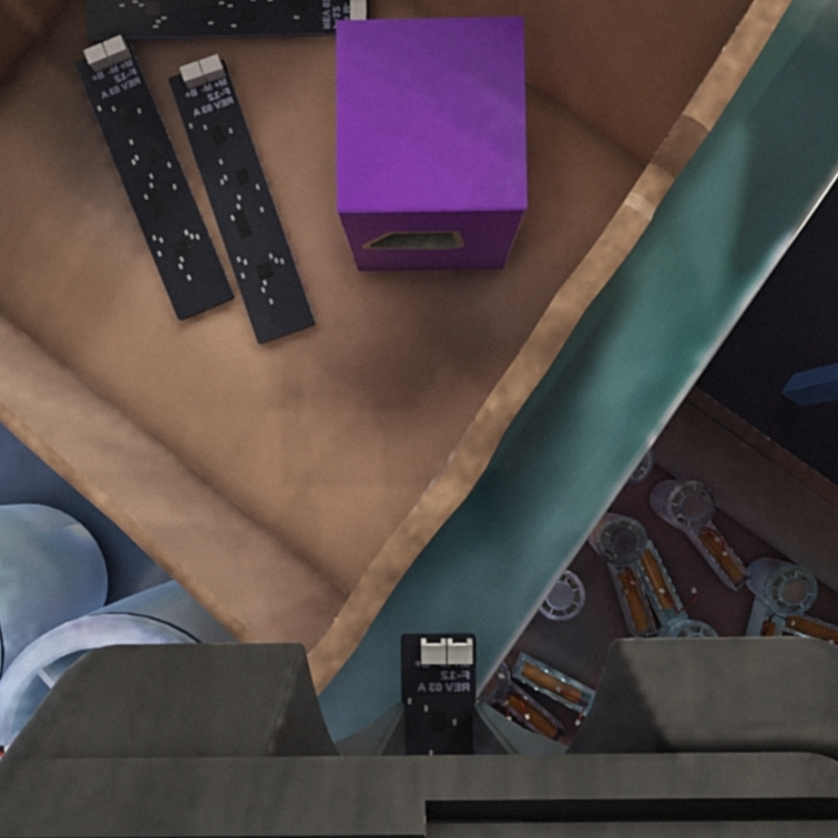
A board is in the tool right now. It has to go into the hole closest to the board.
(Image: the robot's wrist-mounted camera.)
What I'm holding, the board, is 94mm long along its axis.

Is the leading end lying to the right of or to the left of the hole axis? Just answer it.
Right
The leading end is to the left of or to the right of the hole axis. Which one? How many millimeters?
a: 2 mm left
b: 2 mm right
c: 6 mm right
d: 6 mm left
c
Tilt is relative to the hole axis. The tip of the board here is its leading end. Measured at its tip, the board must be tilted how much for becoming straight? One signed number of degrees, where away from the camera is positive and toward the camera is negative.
+9.9°
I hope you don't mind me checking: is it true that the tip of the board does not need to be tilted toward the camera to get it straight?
Yes
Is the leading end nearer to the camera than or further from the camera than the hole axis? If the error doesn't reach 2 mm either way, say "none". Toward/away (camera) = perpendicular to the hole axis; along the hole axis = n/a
Nearer
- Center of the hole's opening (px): (412, 241)
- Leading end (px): (438, 637)
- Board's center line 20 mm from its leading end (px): (438, 710)
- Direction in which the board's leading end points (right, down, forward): [-0.01, -0.99, -0.12]
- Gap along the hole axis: 108 mm
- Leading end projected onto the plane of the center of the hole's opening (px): (433, 224)
